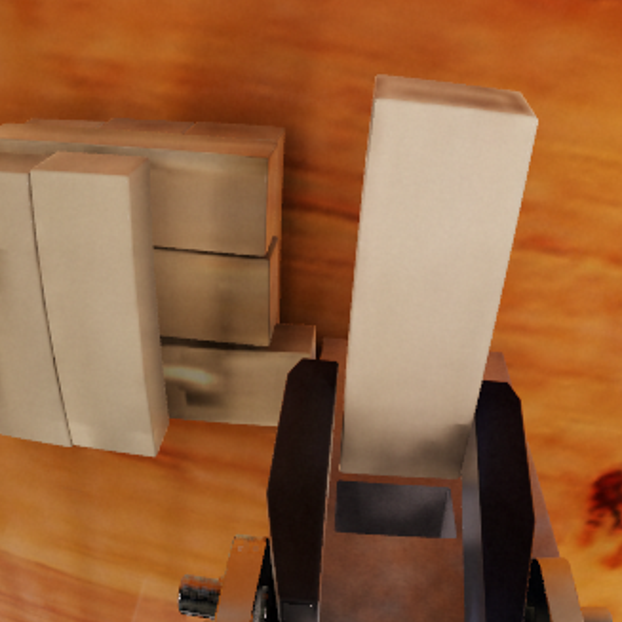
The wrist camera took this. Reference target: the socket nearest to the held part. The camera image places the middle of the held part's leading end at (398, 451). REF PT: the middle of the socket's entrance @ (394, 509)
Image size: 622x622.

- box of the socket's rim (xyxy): [333, 479, 456, 538]
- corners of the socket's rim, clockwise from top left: (337, 479), (450, 487), (456, 538), (333, 531)
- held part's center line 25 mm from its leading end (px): (412, 357)
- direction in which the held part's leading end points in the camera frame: [-0.15, 0.88, 0.44]
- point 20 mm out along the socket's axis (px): (404, 439)
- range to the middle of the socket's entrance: 15.0 cm
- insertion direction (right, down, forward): [-0.15, 0.92, 0.37]
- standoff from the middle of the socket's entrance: 14 mm
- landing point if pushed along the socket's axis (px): (392, 497)
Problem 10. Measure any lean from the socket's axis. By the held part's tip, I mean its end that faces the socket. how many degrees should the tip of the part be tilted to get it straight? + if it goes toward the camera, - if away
+5°
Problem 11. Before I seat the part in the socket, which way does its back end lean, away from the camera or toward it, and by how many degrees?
Toward the camera, by 5 degrees.
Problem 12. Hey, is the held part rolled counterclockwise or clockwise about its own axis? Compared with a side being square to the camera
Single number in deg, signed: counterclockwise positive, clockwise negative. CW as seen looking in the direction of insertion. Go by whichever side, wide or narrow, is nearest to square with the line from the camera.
7
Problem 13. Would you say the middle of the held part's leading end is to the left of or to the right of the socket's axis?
left
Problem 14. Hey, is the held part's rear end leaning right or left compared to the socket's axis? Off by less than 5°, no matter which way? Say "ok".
ok
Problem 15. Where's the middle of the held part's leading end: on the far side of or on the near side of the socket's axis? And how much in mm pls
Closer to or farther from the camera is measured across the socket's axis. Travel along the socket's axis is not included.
far side, 3 mm
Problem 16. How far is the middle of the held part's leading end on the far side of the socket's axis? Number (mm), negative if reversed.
3
